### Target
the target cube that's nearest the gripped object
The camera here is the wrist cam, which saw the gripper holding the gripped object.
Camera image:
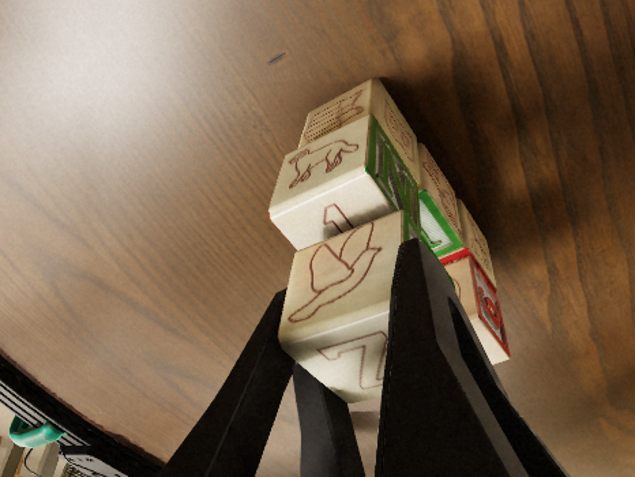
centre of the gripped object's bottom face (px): (377, 266)
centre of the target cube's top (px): (407, 236)
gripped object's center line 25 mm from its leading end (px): (374, 346)
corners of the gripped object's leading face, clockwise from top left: (295, 247), (402, 204), (455, 281), (356, 315)
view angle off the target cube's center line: 42°
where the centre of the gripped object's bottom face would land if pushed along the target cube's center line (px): (379, 180)
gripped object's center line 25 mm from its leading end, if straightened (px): (375, 346)

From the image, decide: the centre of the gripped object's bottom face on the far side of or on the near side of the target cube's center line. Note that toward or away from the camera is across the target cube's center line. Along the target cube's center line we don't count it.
near side

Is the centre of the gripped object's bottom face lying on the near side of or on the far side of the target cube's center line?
near side

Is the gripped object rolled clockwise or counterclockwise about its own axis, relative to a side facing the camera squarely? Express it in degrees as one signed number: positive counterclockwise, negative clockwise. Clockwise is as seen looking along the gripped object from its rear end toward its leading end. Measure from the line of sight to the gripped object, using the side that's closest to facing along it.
31

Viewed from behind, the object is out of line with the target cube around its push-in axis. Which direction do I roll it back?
Counterclockwise
